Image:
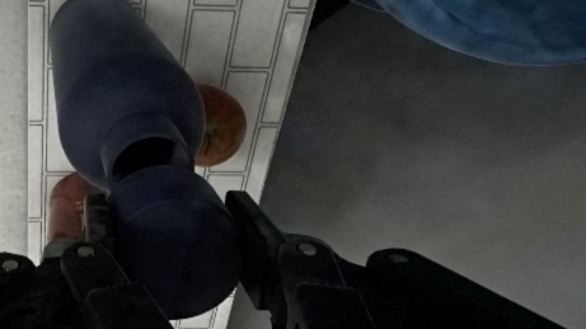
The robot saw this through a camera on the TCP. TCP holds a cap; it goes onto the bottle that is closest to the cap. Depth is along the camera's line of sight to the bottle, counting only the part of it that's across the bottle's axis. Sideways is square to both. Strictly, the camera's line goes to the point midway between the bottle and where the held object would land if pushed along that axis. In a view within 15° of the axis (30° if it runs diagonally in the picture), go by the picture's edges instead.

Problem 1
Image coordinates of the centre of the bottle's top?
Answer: [150, 172]
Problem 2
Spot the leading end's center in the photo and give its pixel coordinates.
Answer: [160, 220]
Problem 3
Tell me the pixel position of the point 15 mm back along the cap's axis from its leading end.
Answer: [168, 242]
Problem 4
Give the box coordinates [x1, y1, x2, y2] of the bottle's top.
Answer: [107, 132, 194, 209]
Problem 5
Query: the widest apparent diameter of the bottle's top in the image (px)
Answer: 90
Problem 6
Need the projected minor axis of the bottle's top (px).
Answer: 75
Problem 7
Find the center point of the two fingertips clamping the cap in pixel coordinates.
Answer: [162, 216]
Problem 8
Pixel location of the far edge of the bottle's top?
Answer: [164, 206]
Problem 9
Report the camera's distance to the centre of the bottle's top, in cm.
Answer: 20.9 cm
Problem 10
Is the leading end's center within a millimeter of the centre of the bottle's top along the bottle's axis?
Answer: no
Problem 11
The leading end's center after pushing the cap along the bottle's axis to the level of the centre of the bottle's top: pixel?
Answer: [142, 171]
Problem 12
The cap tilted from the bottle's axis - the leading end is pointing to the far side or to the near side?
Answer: far side
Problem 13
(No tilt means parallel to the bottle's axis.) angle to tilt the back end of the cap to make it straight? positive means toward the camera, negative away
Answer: -9.4°
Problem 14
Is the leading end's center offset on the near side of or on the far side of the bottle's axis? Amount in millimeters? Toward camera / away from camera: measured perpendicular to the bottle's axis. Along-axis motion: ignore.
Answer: 2 mm to the near side
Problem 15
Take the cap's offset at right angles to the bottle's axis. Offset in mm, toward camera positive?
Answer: 2 mm
